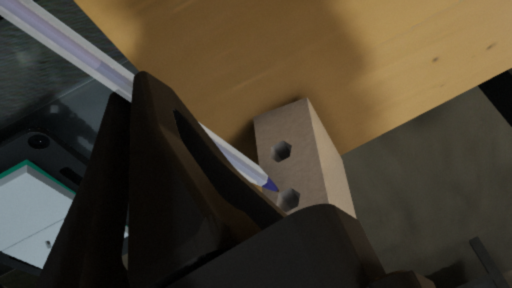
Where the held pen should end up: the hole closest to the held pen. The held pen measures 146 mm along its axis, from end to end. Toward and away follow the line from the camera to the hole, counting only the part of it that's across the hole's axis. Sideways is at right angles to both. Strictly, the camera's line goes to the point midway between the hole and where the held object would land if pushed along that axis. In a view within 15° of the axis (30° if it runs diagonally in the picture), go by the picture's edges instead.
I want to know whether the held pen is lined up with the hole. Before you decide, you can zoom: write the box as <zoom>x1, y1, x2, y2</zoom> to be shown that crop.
<zoom>240, 140, 340, 240</zoom>
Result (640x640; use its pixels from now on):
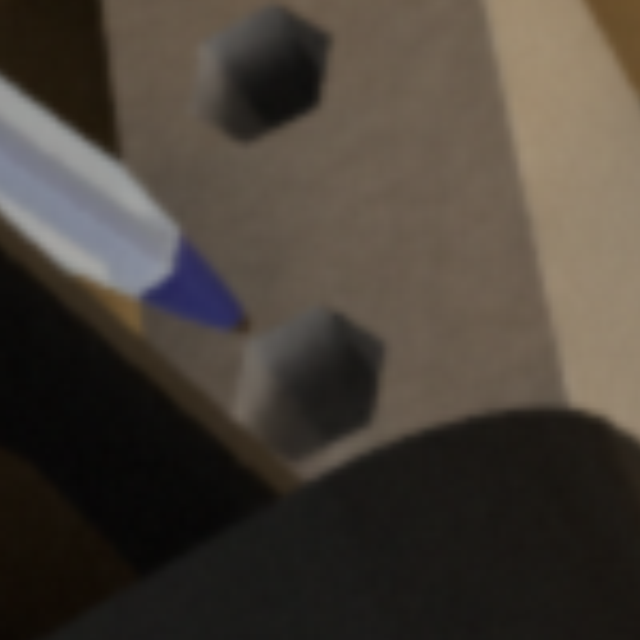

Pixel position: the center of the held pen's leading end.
[245, 327]

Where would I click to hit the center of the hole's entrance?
[308, 383]

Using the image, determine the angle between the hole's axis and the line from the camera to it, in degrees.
35

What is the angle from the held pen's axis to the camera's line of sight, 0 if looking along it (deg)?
37

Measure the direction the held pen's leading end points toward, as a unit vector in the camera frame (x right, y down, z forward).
[0.53, 0.41, 0.74]

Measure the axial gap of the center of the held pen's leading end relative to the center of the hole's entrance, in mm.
4

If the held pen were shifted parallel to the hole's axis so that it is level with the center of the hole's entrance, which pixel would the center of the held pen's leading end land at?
[270, 357]

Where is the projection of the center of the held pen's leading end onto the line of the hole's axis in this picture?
[284, 353]

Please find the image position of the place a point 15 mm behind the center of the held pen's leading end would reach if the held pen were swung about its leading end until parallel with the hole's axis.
[155, 215]

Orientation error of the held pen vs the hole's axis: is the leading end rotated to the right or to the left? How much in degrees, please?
10 degrees right

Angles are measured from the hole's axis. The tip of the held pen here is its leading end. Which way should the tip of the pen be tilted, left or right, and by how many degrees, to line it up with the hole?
Left, 10 degrees

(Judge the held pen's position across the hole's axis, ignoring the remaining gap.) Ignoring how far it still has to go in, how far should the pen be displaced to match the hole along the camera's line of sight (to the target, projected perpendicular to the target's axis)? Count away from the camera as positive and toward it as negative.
-4 mm

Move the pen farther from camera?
No
